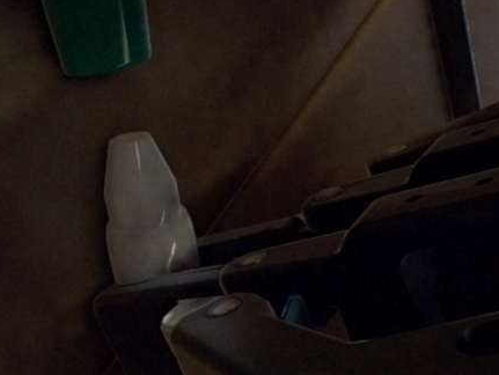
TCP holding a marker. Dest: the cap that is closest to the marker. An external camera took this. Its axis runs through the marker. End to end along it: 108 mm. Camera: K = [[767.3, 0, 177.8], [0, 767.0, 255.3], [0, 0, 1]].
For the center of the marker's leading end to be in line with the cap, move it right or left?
left

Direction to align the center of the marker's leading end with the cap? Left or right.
left

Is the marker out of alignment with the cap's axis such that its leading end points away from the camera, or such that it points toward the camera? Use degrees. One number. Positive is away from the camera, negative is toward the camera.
0

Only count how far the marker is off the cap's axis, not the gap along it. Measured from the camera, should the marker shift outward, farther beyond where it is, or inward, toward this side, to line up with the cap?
Inward

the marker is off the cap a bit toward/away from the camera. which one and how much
away, 2.9 mm
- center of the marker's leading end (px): (129, 138)
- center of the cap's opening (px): (108, 64)
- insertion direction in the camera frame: [-0.18, -0.90, -0.40]
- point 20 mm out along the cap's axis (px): (131, 169)
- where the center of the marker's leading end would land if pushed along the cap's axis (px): (113, 61)
